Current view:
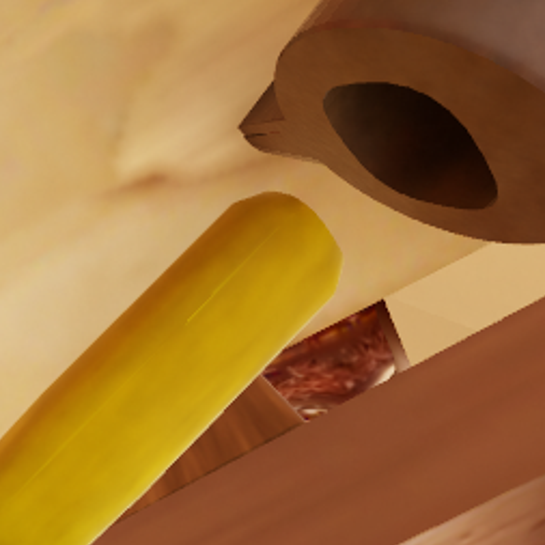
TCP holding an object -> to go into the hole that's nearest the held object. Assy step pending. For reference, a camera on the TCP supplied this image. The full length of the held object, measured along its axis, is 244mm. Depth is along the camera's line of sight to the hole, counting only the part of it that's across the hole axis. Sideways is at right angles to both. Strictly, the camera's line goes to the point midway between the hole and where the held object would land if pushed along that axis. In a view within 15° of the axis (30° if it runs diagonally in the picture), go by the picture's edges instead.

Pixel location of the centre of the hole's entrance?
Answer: x=403, y=150
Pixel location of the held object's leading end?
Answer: x=306, y=224
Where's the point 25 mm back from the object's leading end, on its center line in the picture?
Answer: x=203, y=329
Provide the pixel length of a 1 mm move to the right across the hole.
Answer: 7.6
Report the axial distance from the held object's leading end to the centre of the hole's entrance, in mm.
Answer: 12.9
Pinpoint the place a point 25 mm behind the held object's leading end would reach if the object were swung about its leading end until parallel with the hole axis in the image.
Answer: x=212, y=336
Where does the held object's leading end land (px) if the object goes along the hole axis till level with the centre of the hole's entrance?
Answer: x=360, y=161
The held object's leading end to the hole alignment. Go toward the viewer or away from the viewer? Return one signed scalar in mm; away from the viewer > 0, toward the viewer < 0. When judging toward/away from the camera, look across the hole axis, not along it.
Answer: -10.0
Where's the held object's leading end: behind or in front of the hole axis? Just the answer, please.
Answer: behind
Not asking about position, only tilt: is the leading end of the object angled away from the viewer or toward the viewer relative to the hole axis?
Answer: away
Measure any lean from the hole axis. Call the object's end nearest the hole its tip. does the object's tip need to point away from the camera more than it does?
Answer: no
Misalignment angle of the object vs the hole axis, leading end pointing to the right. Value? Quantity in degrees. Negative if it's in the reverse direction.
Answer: 4
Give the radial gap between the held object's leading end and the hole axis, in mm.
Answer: 10.7
